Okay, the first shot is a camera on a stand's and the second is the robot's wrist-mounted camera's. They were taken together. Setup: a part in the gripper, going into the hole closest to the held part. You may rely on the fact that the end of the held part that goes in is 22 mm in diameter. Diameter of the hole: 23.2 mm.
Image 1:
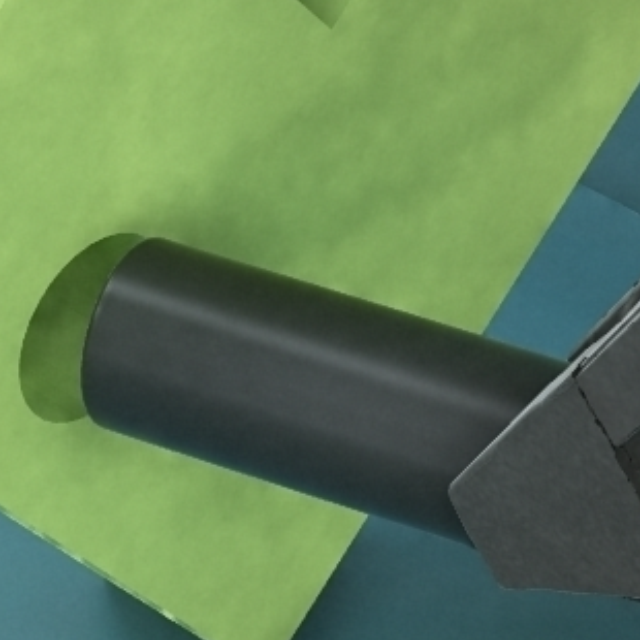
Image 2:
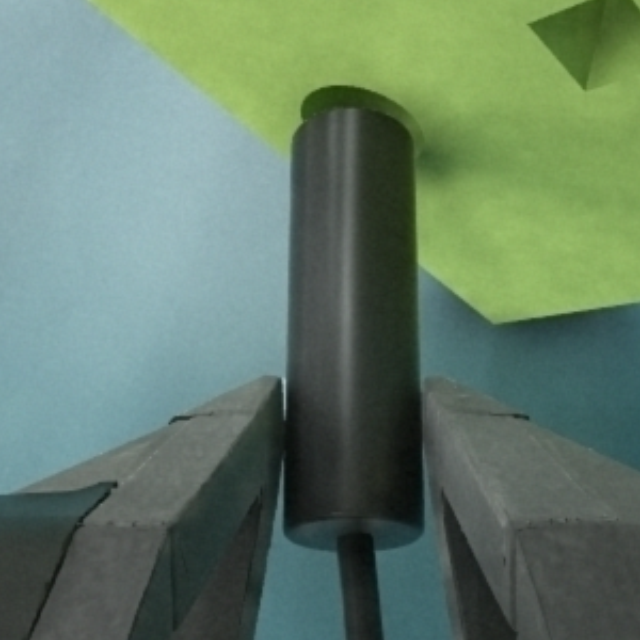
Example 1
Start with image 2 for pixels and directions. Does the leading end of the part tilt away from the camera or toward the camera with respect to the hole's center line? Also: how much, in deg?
away, 5°

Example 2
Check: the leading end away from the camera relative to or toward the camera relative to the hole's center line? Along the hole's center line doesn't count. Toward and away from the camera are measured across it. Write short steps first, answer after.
Image 2: leading end at (352, 144), hole at (362, 128)
Image 1: leading end at (126, 331), hole at (94, 328)
Let g be the gap along the axis, d the offset away from image 2's camera, and s the offset to the right in image 2
s ≈ -0.7 mm
In image 2 it looks 3.1 mm out along the axis: 0.83 g + 0.55 d = 3.1
In image 1 it looks -1.6 mm across the axis (down is positive): 0.84 d - 0.55 s = -1.6
Solving: g = 5.3 mm, d = -2.4 mm
=> toward
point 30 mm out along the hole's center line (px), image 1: (291, 444)
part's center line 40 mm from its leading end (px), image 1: (452, 433)
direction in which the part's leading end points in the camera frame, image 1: [-0.87, -0.28, 0.41]
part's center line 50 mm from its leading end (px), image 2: (354, 404)
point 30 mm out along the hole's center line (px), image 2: (317, 271)
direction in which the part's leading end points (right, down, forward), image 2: [-0.02, -0.94, 0.34]
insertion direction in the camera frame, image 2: [0.24, -0.92, 0.31]
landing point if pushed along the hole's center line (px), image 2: (360, 119)
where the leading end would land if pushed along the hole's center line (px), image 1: (92, 311)
